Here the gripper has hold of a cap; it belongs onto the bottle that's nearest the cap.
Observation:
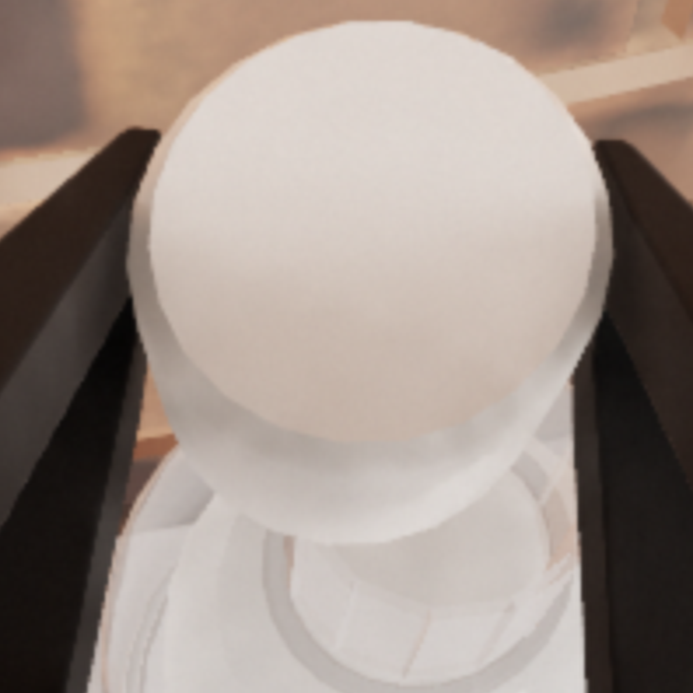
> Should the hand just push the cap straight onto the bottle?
Not yet. Tilt the cap's top 10 deg away from the viewer, pivoting on its lower end. Shift the cap 11.3 mm to the right and 2.6 mm toward the viewer. Then guide it straight on.
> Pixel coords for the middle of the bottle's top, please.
(448, 472)
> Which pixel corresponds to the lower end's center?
(357, 345)
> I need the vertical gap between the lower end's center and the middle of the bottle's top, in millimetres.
18.4 mm
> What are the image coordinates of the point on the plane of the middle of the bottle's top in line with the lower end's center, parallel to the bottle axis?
(344, 425)
